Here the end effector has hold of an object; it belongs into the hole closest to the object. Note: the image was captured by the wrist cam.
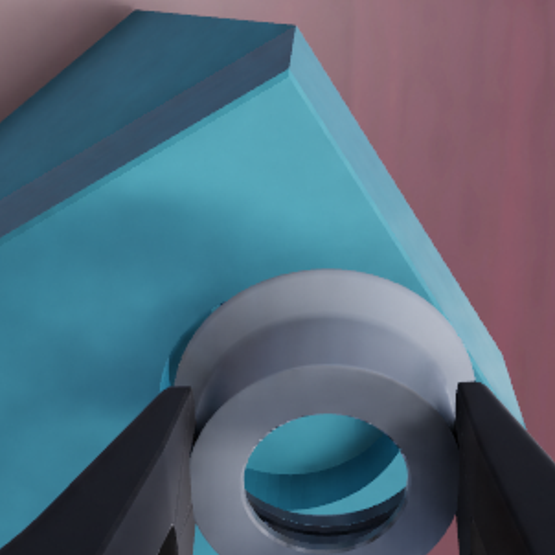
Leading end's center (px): x=325, y=401
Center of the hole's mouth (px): x=287, y=402
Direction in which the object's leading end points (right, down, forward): [-0.05, -0.31, 0.95]
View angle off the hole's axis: 34°
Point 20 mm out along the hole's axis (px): x=281, y=486
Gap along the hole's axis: 28 mm
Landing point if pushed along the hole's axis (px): x=326, y=296
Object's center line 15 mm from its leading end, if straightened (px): x=325, y=479
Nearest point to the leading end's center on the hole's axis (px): x=278, y=527
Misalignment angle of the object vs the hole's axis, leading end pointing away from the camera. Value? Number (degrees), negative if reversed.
-2
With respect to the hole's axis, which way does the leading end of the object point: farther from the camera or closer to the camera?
Closer
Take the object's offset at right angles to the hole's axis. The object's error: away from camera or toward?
Toward the camera.
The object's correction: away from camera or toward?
Away from the camera.
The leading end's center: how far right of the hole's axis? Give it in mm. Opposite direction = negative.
5
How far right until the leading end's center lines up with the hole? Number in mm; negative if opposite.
-5
